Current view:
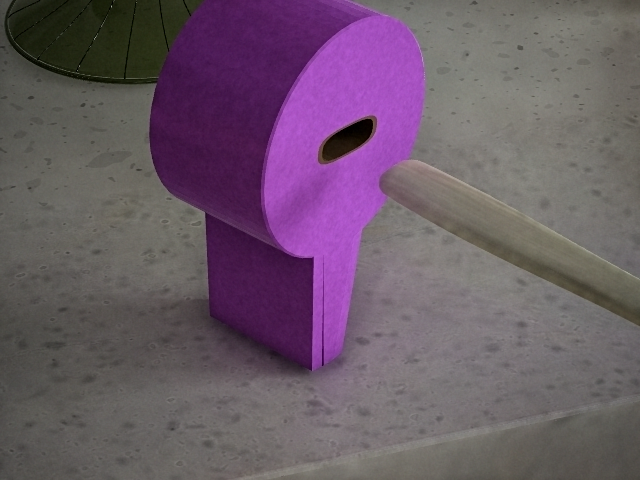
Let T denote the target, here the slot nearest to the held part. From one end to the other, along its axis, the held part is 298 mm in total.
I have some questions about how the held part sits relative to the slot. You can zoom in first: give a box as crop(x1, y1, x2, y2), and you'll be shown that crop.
crop(280, 60, 620, 400)
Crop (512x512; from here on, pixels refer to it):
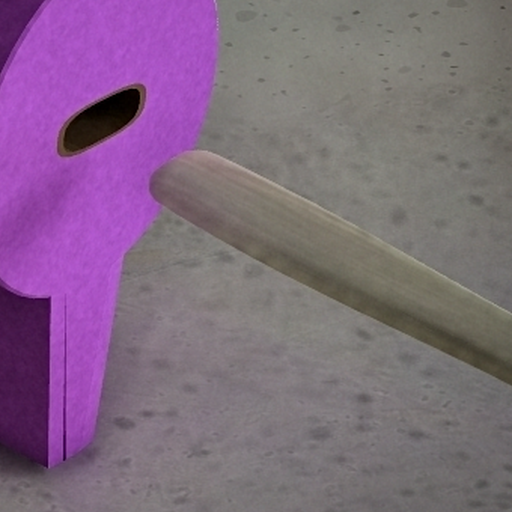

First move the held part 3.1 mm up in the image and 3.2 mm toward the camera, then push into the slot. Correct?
Not yet. Tilt the held part's rear end 4° up in the image and 4° toward the camera, pivoting on its leading end. Then make that move, and slide it straight in.
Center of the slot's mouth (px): [102, 120]
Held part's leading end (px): [166, 167]
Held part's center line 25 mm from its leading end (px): [275, 226]
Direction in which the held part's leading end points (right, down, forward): [-0.78, -0.45, 0.45]
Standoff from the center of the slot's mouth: 15.1 mm
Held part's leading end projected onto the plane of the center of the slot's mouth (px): [103, 138]
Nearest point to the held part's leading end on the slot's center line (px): [165, 148]
